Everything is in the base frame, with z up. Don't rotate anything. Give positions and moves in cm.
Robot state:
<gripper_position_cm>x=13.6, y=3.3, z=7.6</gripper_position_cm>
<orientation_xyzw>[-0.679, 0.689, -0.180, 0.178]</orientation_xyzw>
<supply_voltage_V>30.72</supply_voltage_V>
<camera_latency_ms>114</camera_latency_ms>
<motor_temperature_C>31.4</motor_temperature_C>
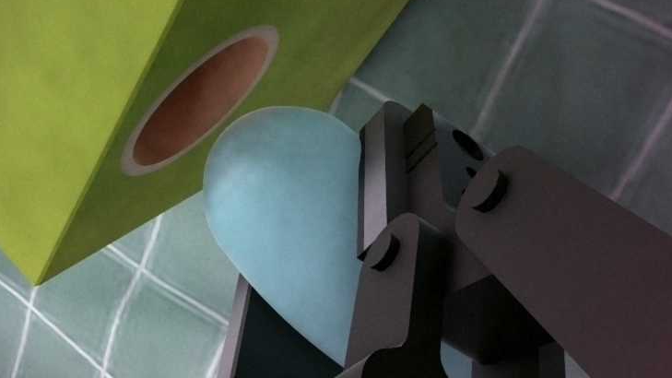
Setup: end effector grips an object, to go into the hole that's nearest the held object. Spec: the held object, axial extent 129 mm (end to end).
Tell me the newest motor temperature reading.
31.4 C
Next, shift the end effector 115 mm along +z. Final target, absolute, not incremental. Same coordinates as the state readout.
x=13.6, y=3.3, z=19.1
